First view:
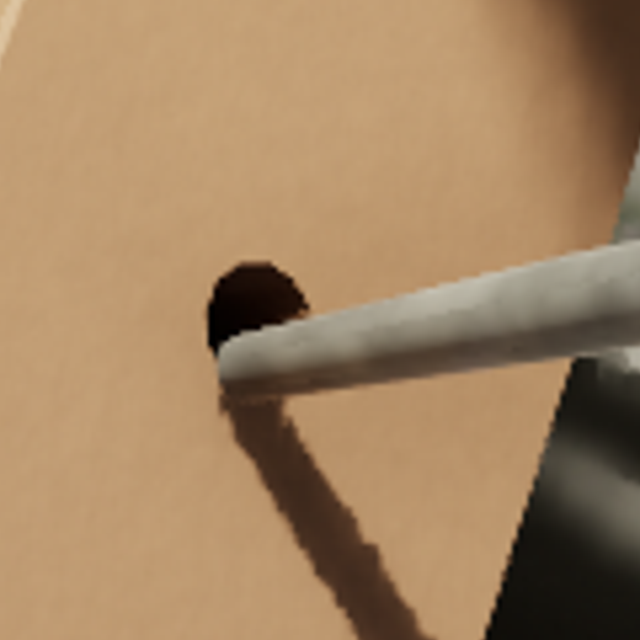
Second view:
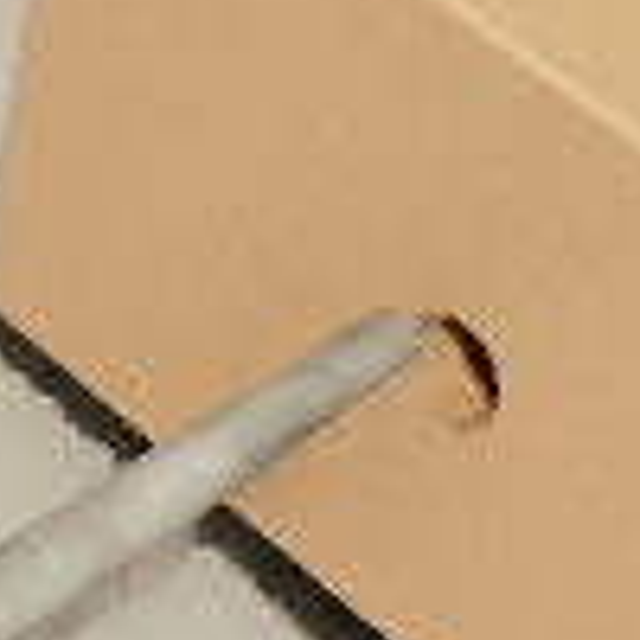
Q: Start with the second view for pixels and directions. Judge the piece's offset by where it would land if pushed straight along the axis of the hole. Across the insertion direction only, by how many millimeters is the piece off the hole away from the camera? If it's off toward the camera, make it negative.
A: +0.7 mm

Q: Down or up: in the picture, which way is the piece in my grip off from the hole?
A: up

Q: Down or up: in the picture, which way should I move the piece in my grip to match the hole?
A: down

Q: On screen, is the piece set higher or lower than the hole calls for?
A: higher

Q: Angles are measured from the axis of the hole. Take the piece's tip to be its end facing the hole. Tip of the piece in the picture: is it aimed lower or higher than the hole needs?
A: higher

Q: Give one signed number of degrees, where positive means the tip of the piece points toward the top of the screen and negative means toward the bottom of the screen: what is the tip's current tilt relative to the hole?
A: 4

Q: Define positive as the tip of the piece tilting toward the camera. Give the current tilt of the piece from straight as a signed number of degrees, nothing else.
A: 2

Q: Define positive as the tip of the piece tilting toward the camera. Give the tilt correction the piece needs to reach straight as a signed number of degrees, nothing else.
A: -2
